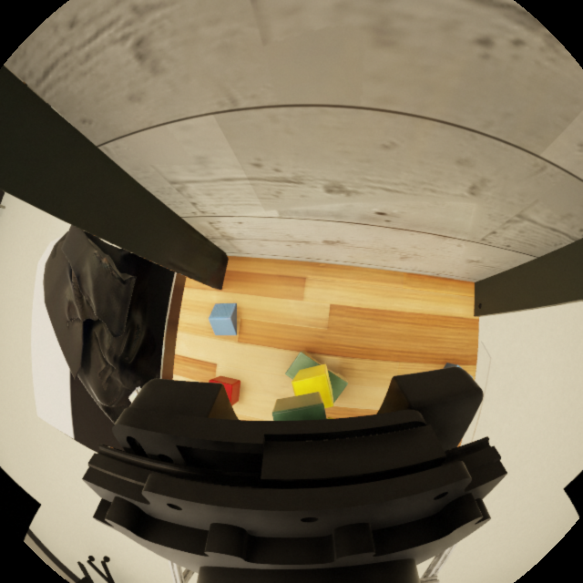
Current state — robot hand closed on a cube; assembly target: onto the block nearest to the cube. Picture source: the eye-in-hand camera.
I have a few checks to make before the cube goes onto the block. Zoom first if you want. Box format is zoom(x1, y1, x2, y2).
zoom(280, 330, 400, 450)
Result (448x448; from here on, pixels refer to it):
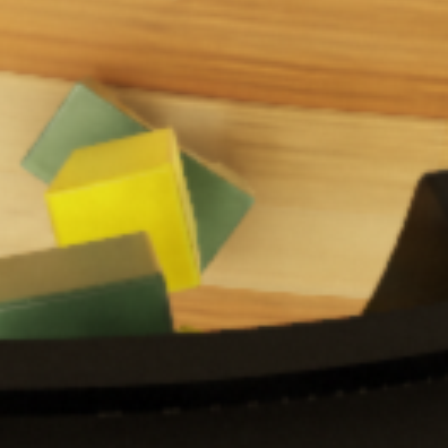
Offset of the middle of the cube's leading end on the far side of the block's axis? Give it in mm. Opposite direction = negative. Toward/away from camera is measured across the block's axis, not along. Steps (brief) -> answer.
Leading end at (82, 318), block at (122, 240)
Gap along the axis ≈ 35.7 mm
Pushed straight on, it lands at (98, 265)
Its miss has a component of 29.7 px to the far side
Scale that way ≈ 4.39 px/mm
Offset = 29.7 / 4.39 = 6.8 mm
=> +6.8
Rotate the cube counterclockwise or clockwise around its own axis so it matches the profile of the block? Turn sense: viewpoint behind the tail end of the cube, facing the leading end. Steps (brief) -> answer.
Across its leading end, its midline runs from (1, 331) to (162, 302)
Matched to the block, that would run from (2, 335) to (162, 299)
So it's rolled about 3° clockwise
=> counterclockwise
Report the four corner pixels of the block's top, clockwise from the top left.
(42, 192), (172, 163), (202, 286), (72, 313)
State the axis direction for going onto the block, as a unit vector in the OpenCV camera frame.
[0.14, 0.15, 0.98]
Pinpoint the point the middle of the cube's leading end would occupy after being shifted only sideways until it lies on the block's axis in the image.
(110, 289)
